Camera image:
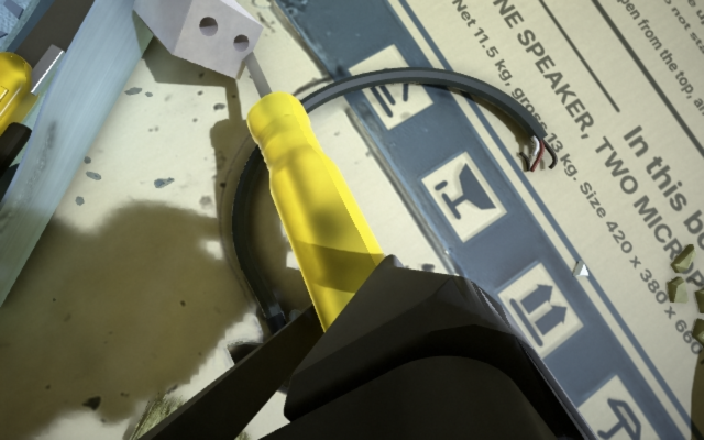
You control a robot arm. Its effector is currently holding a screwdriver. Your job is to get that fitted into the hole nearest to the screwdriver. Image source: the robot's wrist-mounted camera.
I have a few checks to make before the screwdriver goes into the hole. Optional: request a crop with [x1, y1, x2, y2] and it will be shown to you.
[180, 0, 300, 120]
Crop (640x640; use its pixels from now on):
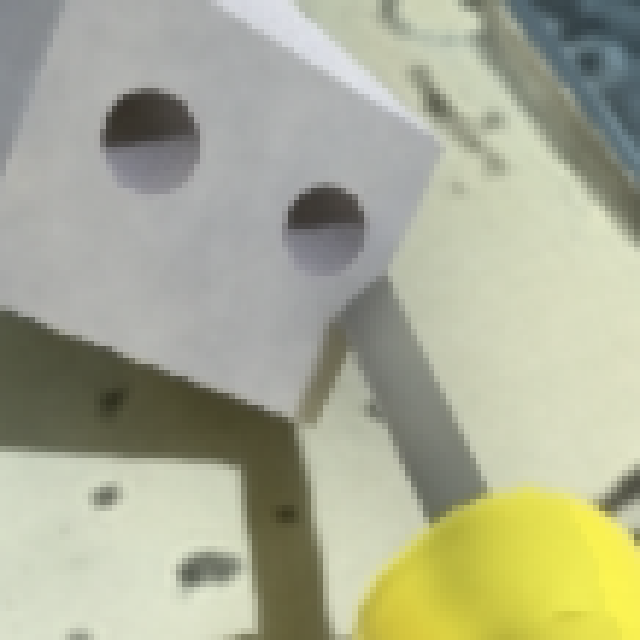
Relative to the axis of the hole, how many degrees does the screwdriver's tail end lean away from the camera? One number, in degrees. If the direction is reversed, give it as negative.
-9
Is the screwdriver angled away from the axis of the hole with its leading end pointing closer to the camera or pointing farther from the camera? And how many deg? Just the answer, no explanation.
9° farther
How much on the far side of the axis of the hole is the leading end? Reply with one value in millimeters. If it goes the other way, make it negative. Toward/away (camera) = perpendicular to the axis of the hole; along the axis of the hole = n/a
5
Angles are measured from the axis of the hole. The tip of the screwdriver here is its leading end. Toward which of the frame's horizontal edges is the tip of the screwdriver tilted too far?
Toward the top edge
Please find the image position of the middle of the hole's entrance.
(325, 231)
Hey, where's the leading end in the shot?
(362, 295)
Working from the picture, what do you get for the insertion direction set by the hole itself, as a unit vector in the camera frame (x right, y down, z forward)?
[-0.63, -0.70, 0.33]
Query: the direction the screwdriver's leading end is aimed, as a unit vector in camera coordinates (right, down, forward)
[-0.41, -0.81, 0.42]
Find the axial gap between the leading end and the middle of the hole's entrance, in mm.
3
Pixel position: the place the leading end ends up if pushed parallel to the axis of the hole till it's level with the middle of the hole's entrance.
(345, 278)
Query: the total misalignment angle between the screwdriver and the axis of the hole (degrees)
15
